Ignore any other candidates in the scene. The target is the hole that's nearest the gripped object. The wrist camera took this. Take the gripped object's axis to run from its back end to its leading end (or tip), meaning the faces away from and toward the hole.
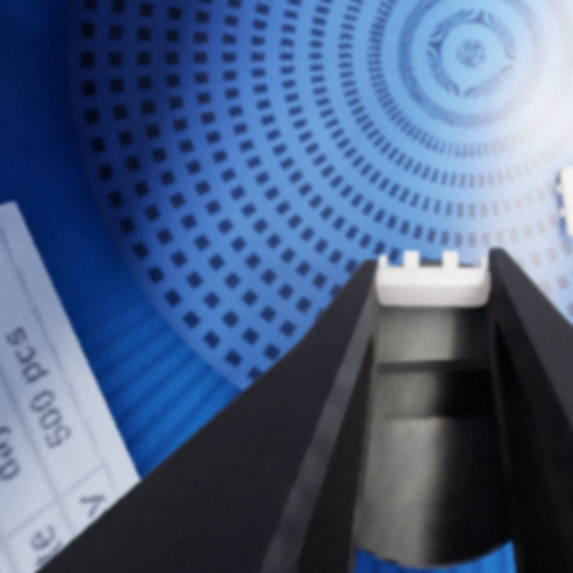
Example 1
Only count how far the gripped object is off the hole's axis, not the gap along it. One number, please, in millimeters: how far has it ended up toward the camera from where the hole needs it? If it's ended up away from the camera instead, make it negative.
-19.5 mm

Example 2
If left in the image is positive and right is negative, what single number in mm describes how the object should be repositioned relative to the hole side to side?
-1.4 mm

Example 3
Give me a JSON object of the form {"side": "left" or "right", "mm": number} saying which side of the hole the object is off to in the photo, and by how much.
{"side": "left", "mm": 1.4}

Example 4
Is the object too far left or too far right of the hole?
left

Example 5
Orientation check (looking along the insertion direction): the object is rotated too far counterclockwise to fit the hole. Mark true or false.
False

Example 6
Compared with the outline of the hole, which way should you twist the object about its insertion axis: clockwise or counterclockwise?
Twist it counterclockwise.
